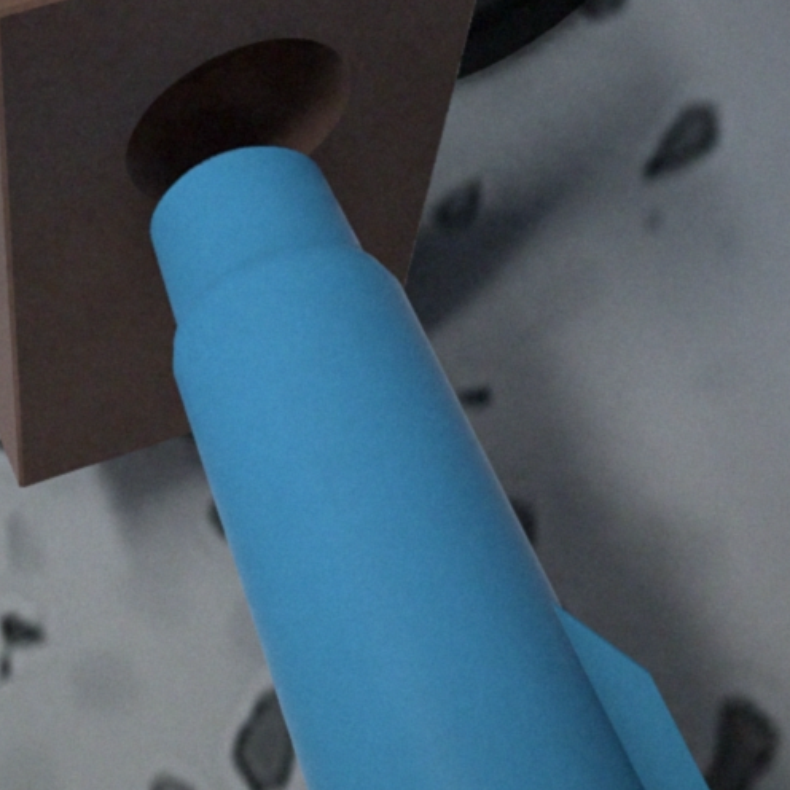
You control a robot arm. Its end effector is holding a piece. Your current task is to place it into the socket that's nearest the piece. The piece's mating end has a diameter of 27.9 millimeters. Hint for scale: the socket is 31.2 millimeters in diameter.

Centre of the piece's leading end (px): [234, 201]
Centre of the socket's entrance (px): [239, 124]
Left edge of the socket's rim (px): [131, 181]
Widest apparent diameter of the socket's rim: 244 px
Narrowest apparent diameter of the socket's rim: 135 px
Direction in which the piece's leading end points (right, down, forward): [-0.26, -0.76, 0.59]
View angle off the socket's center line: 56°
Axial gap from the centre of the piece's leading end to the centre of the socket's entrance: 10 mm
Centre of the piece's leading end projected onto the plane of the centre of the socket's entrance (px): [202, 140]
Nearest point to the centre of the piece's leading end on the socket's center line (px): [271, 185]
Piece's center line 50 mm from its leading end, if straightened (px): [407, 538]
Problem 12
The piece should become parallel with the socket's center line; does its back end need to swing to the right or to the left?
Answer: Right
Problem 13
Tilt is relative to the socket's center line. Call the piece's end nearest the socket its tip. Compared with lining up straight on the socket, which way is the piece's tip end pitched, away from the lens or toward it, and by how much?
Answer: Away from the lens, 6°
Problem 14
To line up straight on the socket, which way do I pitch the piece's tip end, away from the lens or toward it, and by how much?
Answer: Toward the lens, 6°
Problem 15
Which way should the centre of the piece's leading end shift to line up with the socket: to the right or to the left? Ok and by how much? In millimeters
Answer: Right, 5 mm
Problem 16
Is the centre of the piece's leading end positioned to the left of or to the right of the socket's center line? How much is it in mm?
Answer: Left, 5 mm
